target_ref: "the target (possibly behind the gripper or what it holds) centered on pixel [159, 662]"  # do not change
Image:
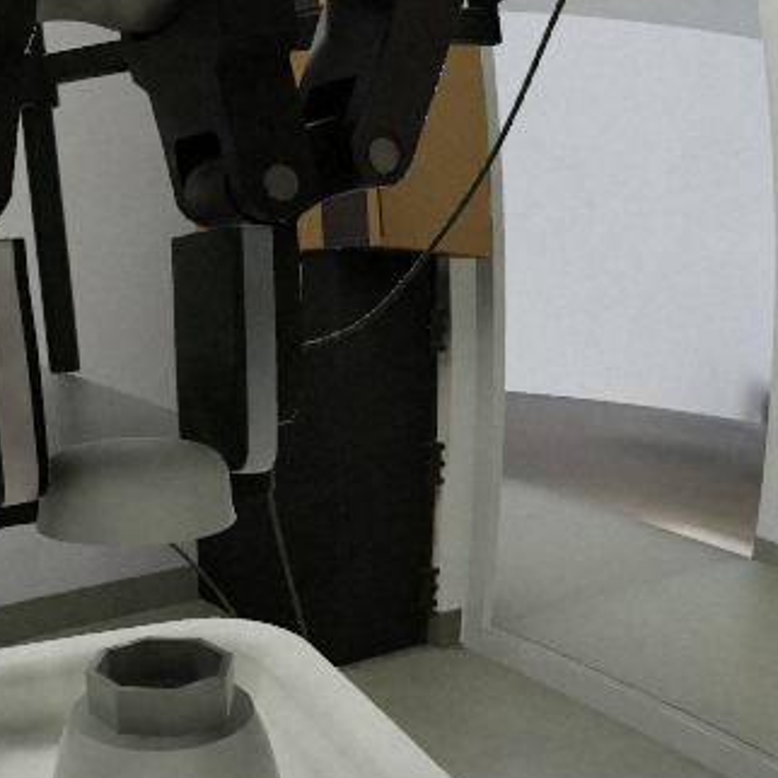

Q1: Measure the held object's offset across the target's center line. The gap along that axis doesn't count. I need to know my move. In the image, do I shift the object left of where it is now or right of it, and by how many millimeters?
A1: Right of it, 2.4 mm
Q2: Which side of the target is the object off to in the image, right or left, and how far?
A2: Left, 2.4 mm
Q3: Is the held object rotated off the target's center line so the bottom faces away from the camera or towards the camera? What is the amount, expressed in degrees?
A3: 0°
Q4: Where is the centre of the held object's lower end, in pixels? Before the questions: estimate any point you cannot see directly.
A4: (135, 519)
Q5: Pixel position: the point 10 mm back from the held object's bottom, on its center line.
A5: (132, 453)
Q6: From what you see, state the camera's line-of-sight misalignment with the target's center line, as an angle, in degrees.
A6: 67°
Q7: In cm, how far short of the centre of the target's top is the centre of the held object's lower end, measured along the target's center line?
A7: 2.35 cm
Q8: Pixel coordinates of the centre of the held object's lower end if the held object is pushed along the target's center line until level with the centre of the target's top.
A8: (145, 663)
